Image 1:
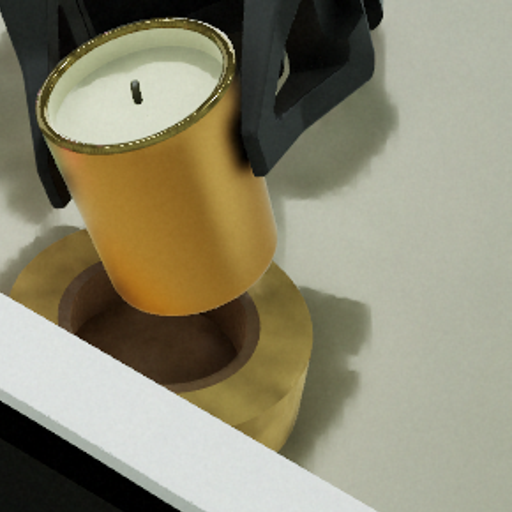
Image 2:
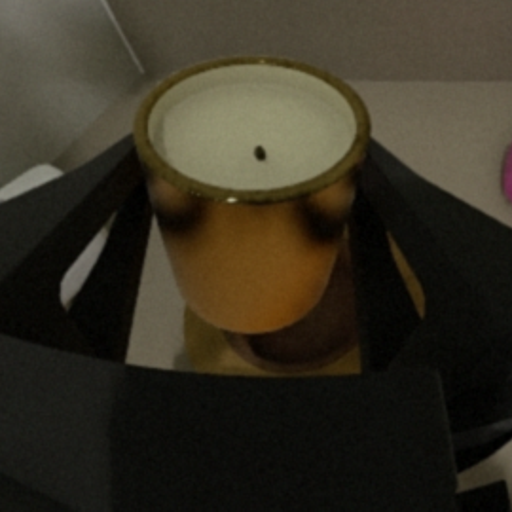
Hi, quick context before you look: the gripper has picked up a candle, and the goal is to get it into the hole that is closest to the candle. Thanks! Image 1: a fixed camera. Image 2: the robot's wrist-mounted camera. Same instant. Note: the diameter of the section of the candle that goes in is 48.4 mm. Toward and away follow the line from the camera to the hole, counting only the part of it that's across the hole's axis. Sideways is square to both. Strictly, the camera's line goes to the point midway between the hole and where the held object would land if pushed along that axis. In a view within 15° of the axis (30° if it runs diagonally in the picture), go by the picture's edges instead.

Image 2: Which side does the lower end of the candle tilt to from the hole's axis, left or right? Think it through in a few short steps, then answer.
Lower end at x=251, y=270
50 mm back along its center line: x=252, y=154
If it were straight, that would be at x=179, y=166
The difference has a component of 67.0 px right
At about 4.2 px/mm, that's 67.0 / 4.2 = 16.0 mm
Its rear end leans asin(16.0 / 50) = 19° that way, so its lower end points left
Answer: Left
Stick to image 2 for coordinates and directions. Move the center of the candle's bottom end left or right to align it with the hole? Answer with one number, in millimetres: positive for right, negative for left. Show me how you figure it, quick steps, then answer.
Lower end at x=251, y=270, hole at x=297, y=297
Gap along the axis ≈ 24.5 mm
Pushed straight in, it lands at x=275, y=302
Its miss has a component of 20.6 px left
Scale that way ≈ 2.87 px/mm
Offset = 20.6 / 2.87 = 7.2 mm
Answer: 7.2
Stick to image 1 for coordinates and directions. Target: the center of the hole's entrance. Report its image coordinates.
x=158, y=319
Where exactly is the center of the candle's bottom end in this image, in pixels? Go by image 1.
x=195, y=258
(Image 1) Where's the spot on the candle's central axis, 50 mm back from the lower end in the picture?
x=146, y=119
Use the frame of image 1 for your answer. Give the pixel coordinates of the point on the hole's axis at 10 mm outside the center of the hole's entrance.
x=161, y=294
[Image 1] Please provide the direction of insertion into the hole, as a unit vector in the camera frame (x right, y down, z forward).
[0.00, 0.67, 0.74]
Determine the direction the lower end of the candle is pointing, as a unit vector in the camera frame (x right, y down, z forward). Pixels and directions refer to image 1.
[0.35, 0.65, 0.68]
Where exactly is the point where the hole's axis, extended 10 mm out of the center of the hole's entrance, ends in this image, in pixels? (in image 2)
x=289, y=285
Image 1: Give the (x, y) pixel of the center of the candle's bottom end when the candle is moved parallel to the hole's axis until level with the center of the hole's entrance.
x=186, y=321
